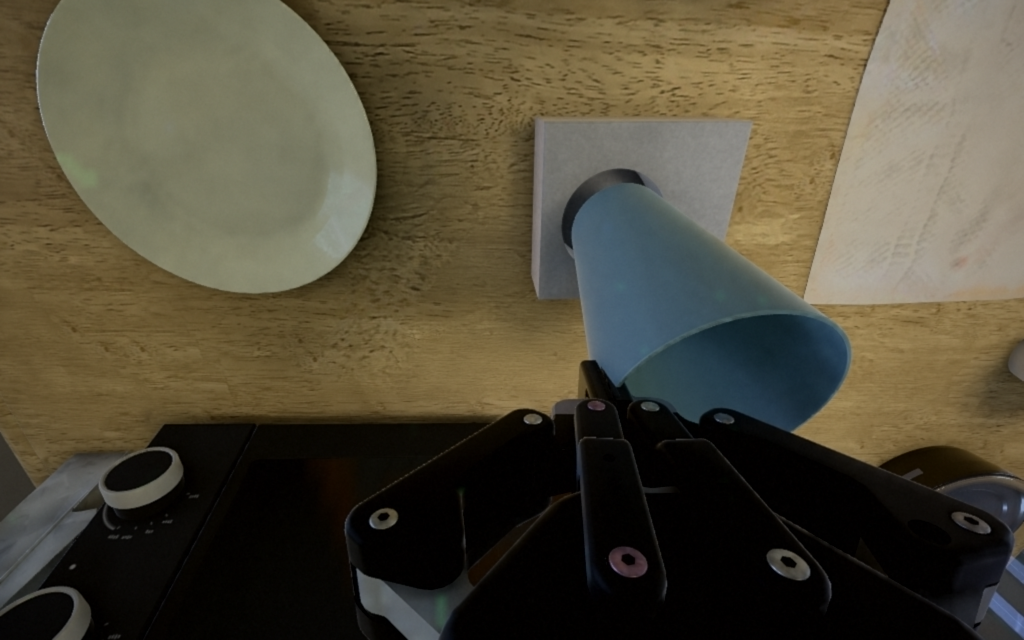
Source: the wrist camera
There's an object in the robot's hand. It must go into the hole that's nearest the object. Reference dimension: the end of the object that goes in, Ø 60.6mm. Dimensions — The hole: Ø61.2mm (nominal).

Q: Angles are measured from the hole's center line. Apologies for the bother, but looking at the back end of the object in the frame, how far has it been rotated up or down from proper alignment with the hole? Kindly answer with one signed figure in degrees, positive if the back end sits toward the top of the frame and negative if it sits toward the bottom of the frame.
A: -14°

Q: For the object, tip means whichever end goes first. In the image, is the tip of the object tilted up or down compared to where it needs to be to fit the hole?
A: up

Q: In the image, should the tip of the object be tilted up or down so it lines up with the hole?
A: down

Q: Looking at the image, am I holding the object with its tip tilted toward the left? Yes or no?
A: Yes

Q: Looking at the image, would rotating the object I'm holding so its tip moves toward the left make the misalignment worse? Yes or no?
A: Yes
